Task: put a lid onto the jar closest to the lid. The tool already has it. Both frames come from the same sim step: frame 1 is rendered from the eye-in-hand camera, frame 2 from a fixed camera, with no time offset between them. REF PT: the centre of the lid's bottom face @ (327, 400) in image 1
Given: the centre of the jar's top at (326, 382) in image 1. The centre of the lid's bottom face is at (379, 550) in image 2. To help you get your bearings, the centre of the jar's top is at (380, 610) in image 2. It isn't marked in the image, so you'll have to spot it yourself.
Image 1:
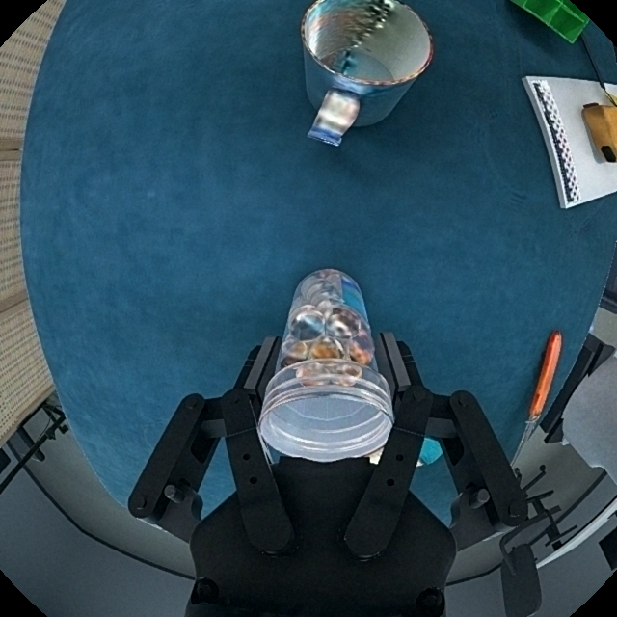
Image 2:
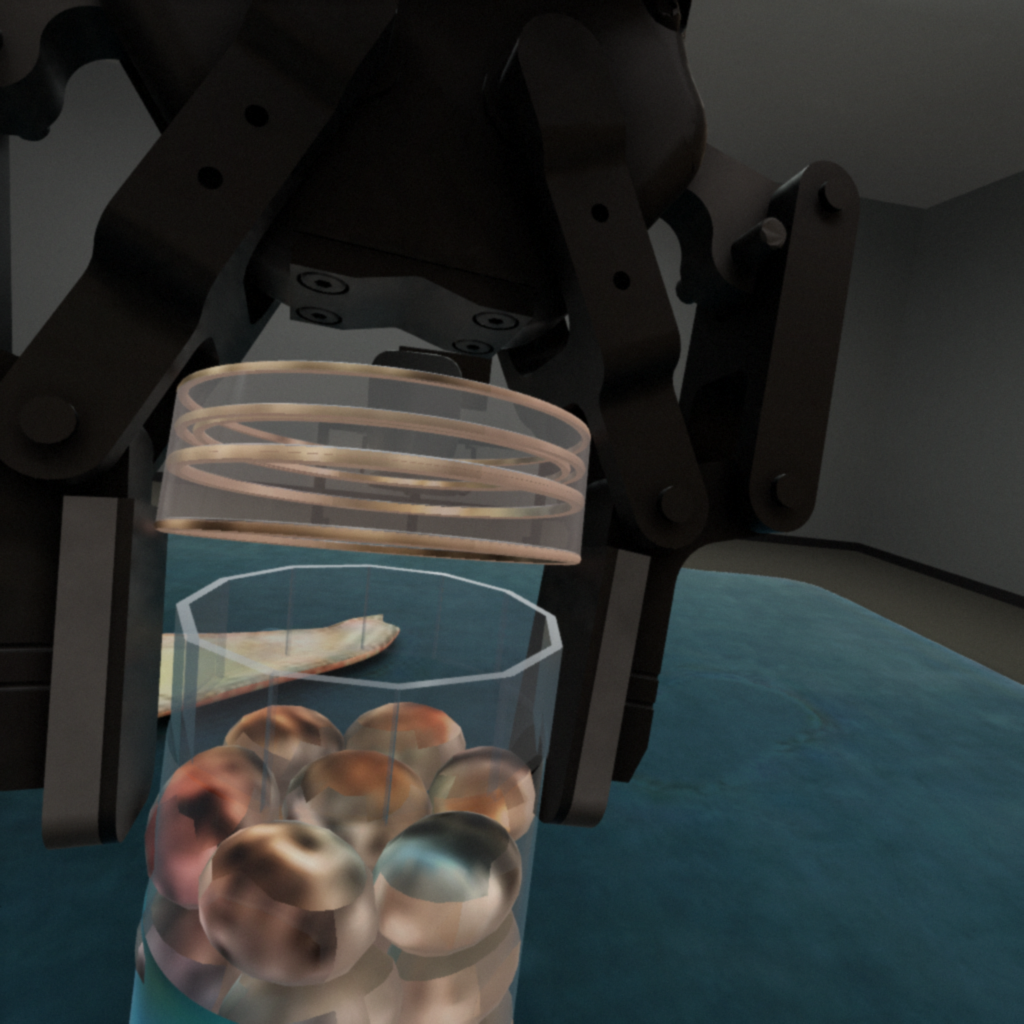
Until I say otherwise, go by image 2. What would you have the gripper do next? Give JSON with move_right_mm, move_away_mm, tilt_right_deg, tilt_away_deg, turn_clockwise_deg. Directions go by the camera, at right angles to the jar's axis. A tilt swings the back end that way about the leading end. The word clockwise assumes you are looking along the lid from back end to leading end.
{"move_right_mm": 0.9, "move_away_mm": -4.6, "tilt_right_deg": 0, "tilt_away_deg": -14, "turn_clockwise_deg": 0}

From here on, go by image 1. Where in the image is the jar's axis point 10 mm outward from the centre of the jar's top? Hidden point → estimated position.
(326, 396)

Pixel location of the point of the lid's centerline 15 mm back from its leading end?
(327, 429)

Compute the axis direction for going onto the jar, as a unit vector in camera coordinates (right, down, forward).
[0.04, -0.36, 0.93]

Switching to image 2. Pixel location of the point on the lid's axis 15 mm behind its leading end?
(389, 442)

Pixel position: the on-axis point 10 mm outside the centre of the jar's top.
(387, 536)

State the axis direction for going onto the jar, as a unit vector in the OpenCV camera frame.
[-0.12, 0.98, 0.15]

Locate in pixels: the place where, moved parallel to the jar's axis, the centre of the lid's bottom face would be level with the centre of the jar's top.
(374, 599)

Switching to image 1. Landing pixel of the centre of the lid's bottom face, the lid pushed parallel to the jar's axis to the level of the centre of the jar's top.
(327, 390)
